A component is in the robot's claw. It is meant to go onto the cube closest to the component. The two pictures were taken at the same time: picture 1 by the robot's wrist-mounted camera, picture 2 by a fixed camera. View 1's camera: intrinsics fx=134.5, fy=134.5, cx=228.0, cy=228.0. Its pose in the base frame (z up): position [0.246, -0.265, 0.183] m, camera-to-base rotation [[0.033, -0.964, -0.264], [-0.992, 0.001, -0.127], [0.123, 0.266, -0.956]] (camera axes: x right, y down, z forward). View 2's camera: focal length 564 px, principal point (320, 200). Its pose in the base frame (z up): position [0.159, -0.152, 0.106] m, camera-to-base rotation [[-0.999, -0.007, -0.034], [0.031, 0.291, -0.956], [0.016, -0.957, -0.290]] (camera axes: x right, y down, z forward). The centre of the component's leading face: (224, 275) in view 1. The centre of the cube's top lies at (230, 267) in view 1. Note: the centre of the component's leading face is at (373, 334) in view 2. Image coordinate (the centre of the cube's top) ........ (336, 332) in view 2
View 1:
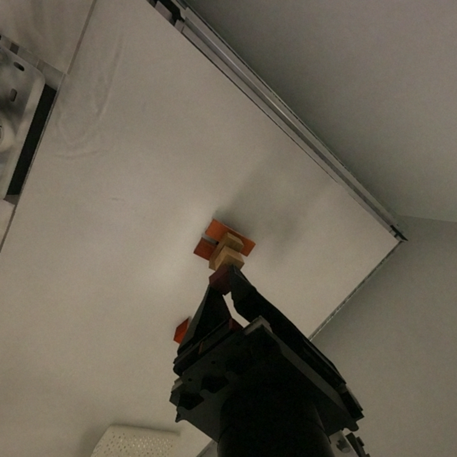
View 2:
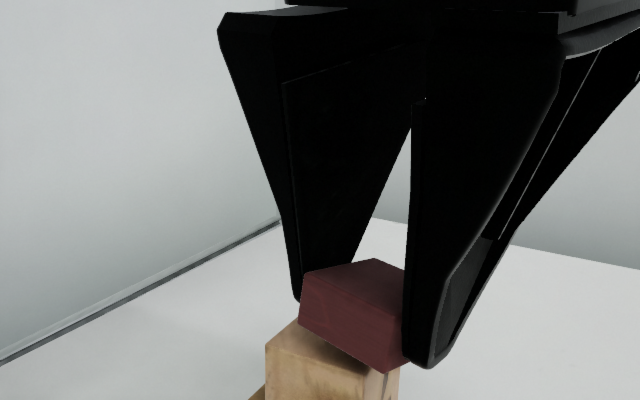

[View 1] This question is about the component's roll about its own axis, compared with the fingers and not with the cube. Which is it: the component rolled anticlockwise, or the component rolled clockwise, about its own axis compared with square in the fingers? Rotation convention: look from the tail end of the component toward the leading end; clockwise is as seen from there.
clockwise

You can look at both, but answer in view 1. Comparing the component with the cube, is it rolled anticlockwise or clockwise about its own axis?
clockwise

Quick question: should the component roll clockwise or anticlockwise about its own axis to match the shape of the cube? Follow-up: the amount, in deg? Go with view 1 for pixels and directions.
anticlockwise, 16 degrees

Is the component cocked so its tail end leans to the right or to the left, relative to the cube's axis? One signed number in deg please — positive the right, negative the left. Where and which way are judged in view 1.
2

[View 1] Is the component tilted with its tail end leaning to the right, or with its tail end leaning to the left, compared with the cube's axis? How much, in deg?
right, 2 degrees

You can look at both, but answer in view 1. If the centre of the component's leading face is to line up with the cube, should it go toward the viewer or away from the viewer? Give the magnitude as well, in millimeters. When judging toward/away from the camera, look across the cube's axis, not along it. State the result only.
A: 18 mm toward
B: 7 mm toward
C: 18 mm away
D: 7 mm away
B

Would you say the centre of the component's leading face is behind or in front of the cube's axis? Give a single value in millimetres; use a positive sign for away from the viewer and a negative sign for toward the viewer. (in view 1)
7

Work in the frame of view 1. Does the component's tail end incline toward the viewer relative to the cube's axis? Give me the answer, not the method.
no

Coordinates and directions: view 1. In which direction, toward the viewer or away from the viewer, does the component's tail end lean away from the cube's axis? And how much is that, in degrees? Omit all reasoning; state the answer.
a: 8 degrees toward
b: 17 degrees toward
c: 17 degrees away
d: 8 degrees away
d
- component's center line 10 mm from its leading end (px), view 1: (225, 281)
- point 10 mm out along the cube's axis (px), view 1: (231, 271)
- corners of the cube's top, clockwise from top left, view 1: (226, 253), (245, 263), (233, 280), (215, 271)
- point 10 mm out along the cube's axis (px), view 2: (337, 300)
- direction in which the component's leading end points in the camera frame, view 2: [-0.15, 0.96, 0.22]
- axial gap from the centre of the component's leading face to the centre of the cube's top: 4 mm
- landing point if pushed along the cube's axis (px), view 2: (372, 349)
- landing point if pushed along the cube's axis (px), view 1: (223, 273)

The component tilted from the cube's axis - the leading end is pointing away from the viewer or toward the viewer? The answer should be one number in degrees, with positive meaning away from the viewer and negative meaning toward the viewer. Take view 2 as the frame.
-5

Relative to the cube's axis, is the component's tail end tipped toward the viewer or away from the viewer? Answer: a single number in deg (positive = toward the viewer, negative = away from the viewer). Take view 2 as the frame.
-5
